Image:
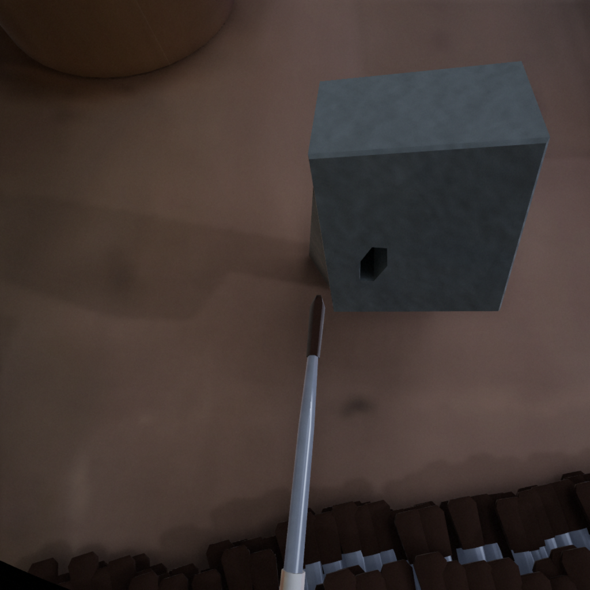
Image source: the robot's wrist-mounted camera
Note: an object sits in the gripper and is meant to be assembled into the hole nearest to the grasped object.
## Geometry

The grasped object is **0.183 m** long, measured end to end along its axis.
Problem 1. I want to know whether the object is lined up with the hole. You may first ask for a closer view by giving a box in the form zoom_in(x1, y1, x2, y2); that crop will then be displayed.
zoom_in(210, 220, 550, 560)
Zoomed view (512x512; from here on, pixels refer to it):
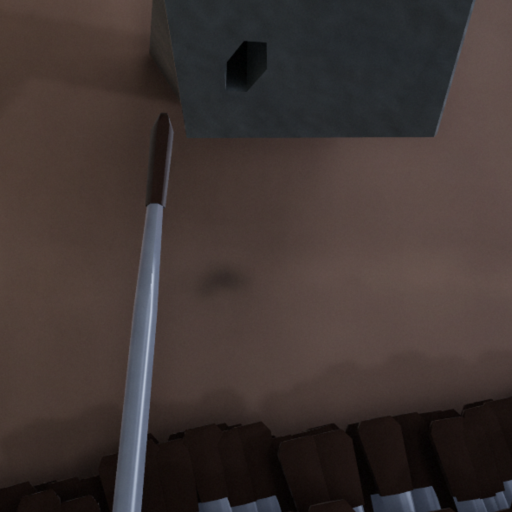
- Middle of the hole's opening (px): [245, 67]
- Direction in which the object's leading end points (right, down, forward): [0.10, -0.95, 0.28]
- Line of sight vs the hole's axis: 48 deg
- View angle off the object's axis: 74 deg
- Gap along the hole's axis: 9.0 mm
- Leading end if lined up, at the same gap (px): [244, 127]
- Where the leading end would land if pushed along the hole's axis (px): [169, 59]
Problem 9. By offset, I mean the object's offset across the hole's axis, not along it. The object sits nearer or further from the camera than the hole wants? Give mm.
Nearer, 0.8 mm.
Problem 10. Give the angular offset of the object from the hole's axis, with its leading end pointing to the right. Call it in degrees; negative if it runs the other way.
1
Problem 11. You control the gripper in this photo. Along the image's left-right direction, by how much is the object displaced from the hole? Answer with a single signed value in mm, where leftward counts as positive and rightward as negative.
+9.1 mm
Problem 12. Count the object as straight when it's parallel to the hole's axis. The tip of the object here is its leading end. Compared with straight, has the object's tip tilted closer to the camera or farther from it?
Closer to the camera.
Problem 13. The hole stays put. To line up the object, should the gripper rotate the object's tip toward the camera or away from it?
Rotate the tip 21° away from the camera.
